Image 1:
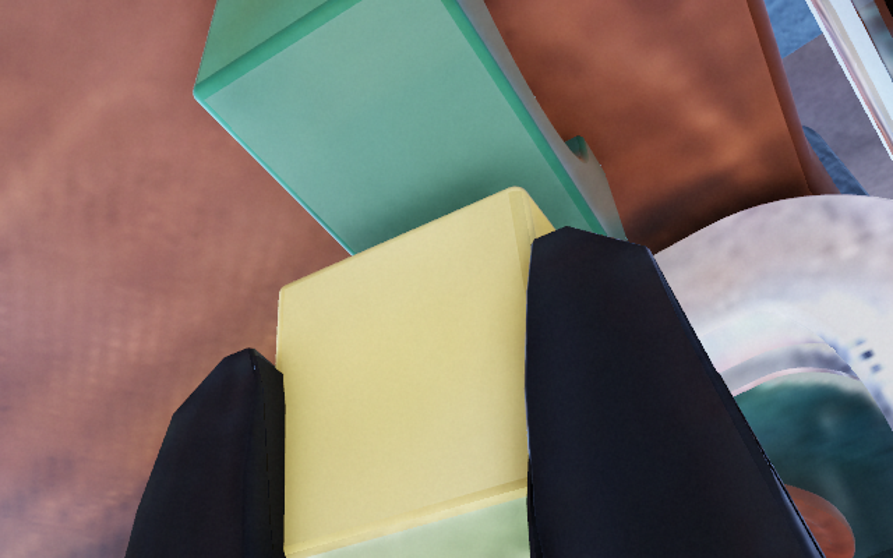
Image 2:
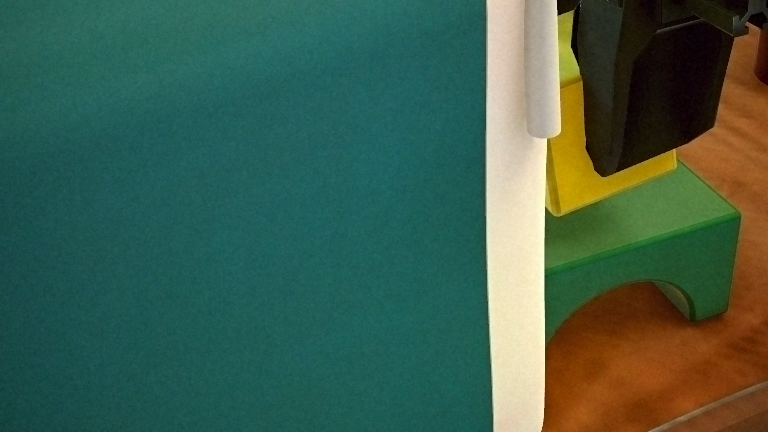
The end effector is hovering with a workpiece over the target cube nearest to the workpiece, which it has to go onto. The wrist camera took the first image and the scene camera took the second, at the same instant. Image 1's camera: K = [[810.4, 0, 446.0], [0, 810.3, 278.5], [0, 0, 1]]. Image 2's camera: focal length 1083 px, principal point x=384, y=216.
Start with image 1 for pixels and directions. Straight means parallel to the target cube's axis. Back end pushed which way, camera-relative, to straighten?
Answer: Toward the camera.

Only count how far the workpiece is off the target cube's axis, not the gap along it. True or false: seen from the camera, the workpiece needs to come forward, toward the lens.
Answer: True

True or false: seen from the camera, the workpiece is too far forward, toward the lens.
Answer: False

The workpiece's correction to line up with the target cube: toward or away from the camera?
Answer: Toward
